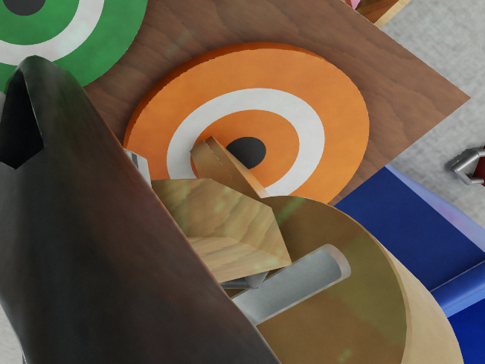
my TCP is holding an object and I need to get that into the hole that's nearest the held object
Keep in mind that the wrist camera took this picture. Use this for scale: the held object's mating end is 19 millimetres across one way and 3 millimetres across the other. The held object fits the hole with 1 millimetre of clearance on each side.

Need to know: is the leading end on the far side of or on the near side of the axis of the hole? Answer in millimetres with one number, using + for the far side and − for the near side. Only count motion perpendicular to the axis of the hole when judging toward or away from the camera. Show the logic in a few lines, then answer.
Leading end at (256, 280), hole at (281, 290)
Gap along the axis ≈ 2.3 mm
Pushed straight in, it lands at (264, 286)
Its miss has a component of 16.3 px to the far side
Scale that way ≈ 6.21 px/mm
Offset = 16.3 / 6.21 = 2.6 mm
Answer: 2.6

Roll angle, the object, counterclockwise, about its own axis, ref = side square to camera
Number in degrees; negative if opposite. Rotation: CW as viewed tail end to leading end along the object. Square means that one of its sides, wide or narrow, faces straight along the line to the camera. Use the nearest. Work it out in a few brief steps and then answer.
Across its leading end, its midline runs from (253, 271) to (259, 290)
Square to the camera, that would run from (257, 271) to (255, 290)
So it's rolled about 28° counterclockwise
Answer: 28

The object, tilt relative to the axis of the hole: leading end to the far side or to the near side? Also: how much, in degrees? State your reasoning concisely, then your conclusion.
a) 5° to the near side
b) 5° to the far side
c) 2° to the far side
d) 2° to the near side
Leading end at (256, 280)
10 mm back along its center line: (219, 267)
If it were straight, that would be at (222, 253)
The difference has a component of 4.5 px to the near side
At about 5.64 px/mm, that's 4.5 / 5.64 = 0.8 mm
Its tail end leans asin(0.8 / 10) = 5° that way, so its leading end points to the far side
Answer: b

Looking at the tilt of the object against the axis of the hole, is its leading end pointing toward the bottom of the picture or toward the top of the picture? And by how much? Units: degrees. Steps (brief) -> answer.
Leading end at (256, 280)
10 mm back along its center line: (219, 267)
If it were straight, that would be at (222, 253)
The difference has a component of 12.7 px toward the bottom of the picture
At about 5.94 px/mm, that's 12.7 / 5.94 = 2.1 mm
Its tail end leans asin(2.1 / 10) = 12° that way, so its leading end points toward the top of the picture
Answer: 12° up

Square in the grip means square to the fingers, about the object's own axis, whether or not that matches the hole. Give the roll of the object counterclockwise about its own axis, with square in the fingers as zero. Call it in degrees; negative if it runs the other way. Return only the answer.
-18

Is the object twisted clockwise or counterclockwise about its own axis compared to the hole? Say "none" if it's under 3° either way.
Clockwise
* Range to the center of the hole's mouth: 9.7 cm
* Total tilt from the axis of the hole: 13°
